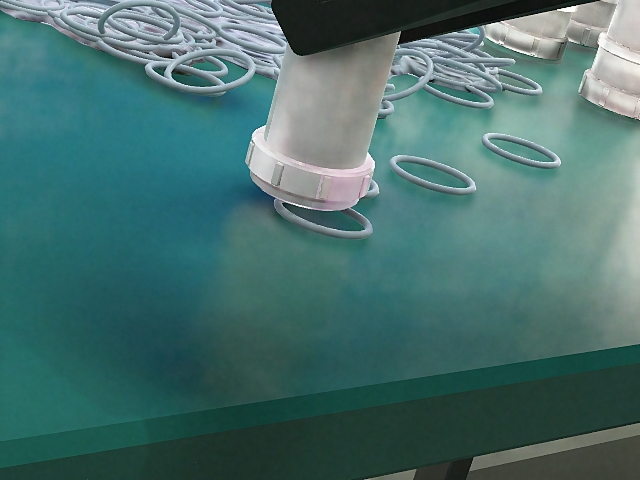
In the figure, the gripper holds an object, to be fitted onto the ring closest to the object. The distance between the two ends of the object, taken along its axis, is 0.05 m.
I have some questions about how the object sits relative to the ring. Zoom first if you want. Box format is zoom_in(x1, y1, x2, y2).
zoom_in(70, 10, 390, 330)
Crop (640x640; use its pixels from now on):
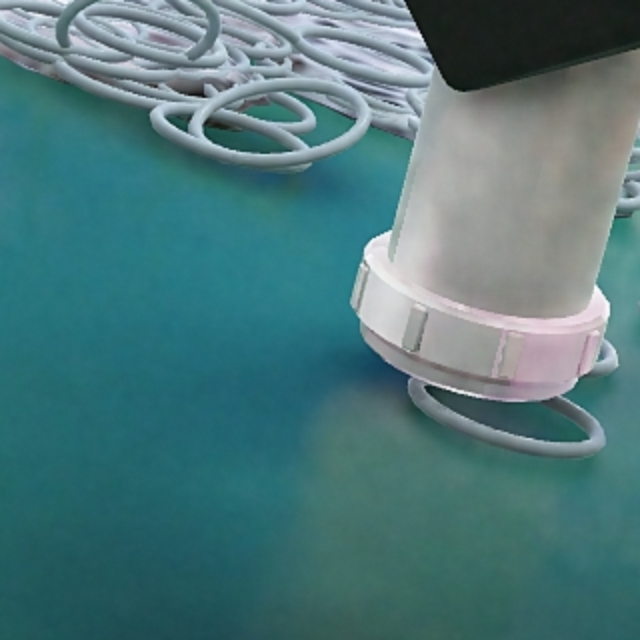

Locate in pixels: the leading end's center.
(467, 356)

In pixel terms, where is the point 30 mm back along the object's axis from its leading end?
(529, 121)

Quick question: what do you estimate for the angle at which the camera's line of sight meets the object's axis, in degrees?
69°

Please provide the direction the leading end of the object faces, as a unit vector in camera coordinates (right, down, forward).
[-0.24, 0.90, 0.37]

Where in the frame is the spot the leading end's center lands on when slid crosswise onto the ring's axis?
(515, 384)

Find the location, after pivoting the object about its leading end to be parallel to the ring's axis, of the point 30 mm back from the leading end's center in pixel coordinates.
(540, 119)

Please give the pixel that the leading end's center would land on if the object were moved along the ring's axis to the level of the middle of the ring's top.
(460, 377)

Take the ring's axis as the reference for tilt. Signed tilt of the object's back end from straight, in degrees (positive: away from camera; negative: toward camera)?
-4°

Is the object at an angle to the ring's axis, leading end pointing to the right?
yes

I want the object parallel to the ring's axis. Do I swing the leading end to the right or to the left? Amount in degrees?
left, 2°

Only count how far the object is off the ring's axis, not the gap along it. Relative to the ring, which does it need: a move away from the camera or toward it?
toward

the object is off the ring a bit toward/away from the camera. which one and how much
away, 5.3 mm
